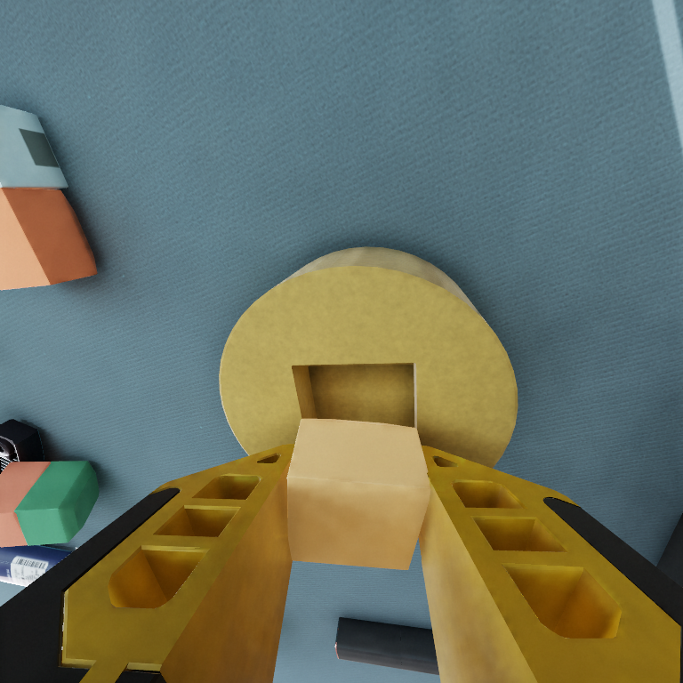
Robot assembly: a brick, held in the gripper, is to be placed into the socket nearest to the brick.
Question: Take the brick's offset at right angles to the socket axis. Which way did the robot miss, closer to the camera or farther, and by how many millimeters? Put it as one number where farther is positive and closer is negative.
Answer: +10.0 mm
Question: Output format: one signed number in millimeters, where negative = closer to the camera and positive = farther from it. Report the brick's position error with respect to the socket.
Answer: 10.0
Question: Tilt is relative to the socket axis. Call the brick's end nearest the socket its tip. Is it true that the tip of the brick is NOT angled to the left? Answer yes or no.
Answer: no
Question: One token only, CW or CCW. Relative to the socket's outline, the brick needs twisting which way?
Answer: CCW
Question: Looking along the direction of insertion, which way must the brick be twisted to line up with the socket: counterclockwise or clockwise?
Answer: counterclockwise
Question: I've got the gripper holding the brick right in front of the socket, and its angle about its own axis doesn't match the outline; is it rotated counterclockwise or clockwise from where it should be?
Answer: It's rotated 11° clockwise from where it should be.
